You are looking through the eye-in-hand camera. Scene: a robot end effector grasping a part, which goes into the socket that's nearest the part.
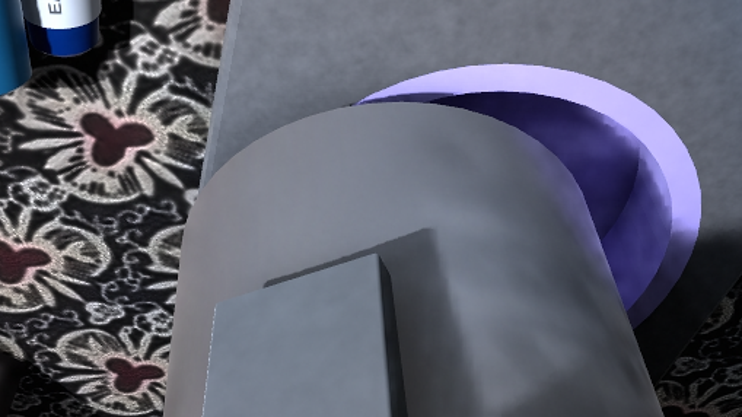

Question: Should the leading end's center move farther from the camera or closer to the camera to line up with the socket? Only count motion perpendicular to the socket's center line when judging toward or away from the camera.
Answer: Farther
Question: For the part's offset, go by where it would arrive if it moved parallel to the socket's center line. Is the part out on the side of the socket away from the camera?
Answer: No
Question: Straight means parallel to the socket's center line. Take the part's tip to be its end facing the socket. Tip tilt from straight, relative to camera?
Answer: 4° toward the camera.
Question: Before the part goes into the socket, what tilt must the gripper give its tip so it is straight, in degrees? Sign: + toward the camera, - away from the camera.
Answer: -4°
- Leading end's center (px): (384, 263)
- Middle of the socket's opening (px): (470, 256)
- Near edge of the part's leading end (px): (348, 104)
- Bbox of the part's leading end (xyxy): [182, 100, 590, 380]
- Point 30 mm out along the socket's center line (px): (495, 368)
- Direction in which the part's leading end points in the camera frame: [-0.01, -0.74, 0.68]
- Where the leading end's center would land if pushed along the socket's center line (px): (380, 235)
